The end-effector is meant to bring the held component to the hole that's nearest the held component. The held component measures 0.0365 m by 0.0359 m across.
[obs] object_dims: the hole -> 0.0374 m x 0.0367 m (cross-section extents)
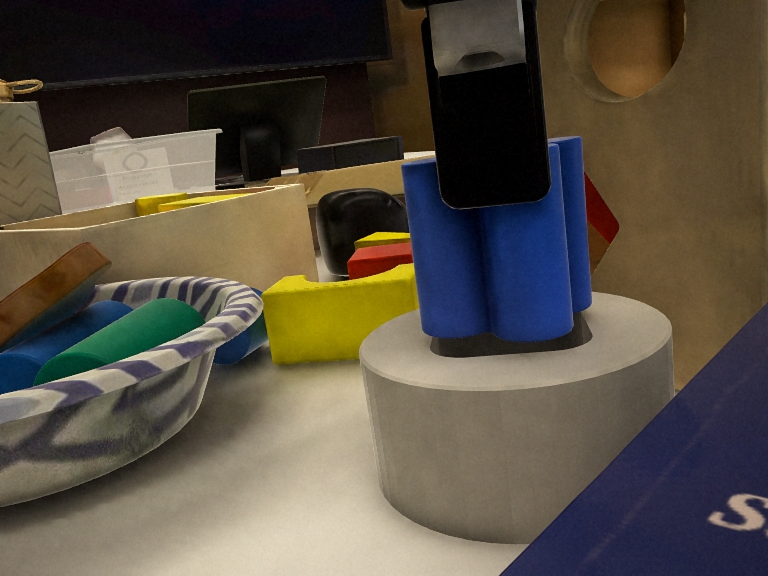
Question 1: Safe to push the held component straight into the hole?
Not yet. Turn the held component 22° counterclockwise, as seen from its rear end. Then guide it straight in.
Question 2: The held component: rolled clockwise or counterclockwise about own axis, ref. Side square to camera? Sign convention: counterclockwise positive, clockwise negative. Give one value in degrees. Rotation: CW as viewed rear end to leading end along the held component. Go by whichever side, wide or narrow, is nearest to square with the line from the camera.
-22
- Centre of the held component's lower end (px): x=508, y=315
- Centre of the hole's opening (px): x=508, y=329
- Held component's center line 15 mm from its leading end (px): x=502, y=256
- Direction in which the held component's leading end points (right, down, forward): [0.14, 0.96, 0.24]
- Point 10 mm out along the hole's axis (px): x=504, y=289
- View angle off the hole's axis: 72°
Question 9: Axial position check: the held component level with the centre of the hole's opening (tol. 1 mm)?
No
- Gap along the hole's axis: 3 mm
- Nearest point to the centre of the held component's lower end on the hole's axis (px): x=506, y=316
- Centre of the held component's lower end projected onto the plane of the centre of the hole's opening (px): x=509, y=328
